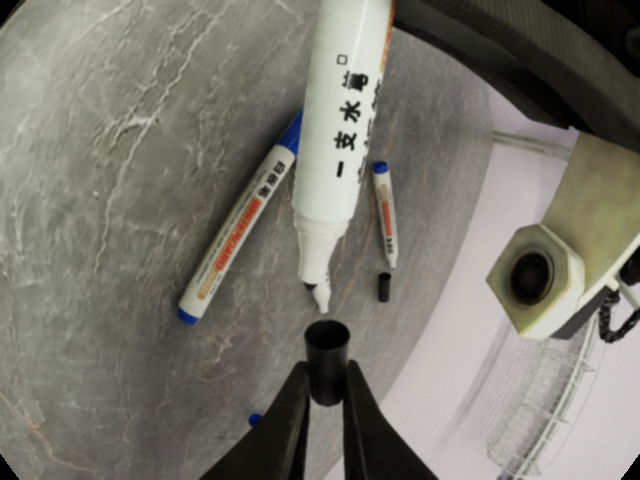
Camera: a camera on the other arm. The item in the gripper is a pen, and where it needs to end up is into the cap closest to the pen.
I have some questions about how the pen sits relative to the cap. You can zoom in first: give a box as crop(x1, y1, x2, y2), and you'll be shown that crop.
crop(190, 190, 410, 410)
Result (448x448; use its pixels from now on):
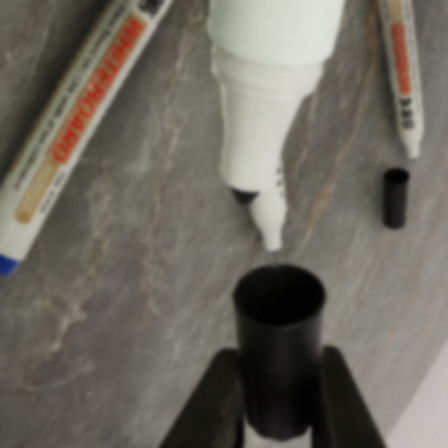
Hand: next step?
Swing the pen's tail end 10° left and 7° away from the camera, pivoting on its leading end. Move the pen 5 mm right. Then guide it straight in.
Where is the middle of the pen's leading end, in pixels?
(242, 203)
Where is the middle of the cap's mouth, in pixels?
(279, 293)
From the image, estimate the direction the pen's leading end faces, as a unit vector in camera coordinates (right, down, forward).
[-0.15, 0.85, 0.50]
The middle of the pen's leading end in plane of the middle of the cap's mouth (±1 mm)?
no
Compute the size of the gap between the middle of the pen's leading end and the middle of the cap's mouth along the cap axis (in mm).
17 mm
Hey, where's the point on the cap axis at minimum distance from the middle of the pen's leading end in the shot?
(277, 199)
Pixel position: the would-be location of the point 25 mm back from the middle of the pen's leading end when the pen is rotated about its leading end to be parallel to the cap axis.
(233, 16)
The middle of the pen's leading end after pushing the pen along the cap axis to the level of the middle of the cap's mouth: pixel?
(248, 297)
